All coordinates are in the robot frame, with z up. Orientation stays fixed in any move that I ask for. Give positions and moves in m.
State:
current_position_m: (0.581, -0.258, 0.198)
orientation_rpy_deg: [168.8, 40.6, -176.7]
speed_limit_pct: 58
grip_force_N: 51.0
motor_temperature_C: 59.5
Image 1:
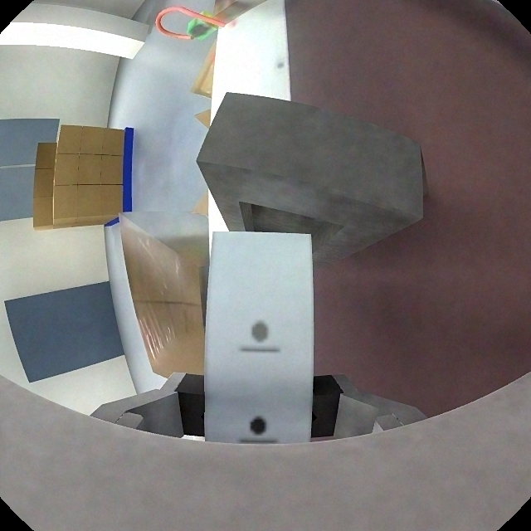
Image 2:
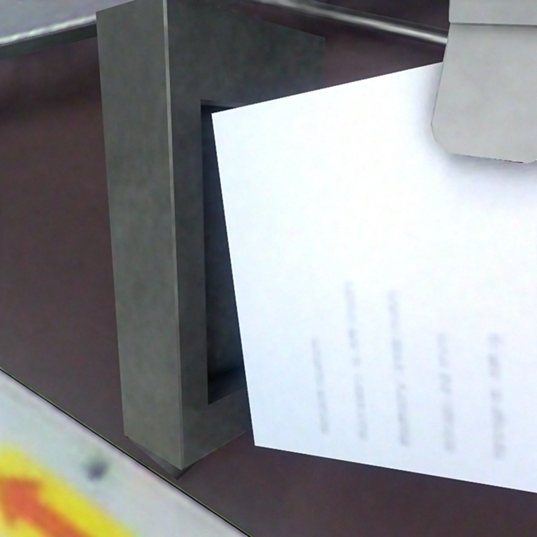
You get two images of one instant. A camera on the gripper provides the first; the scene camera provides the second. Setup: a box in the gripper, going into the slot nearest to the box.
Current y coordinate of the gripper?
-0.258
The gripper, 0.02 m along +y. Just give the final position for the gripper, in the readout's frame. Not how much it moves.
(0.581, -0.238, 0.198)
